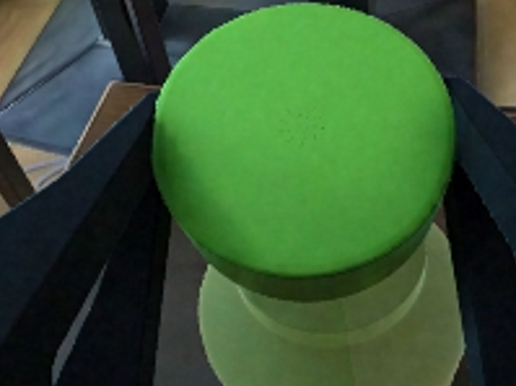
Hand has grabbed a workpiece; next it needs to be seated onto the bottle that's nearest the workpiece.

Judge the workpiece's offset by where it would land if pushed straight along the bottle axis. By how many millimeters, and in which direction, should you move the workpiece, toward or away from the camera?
2.0 mm toward the camera
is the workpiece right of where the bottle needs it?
no
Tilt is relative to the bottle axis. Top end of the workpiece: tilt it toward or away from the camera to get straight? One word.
away
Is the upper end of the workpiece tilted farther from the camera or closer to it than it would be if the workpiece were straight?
closer
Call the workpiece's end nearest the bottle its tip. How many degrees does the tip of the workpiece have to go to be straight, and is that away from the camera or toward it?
11.8°, toward the camera
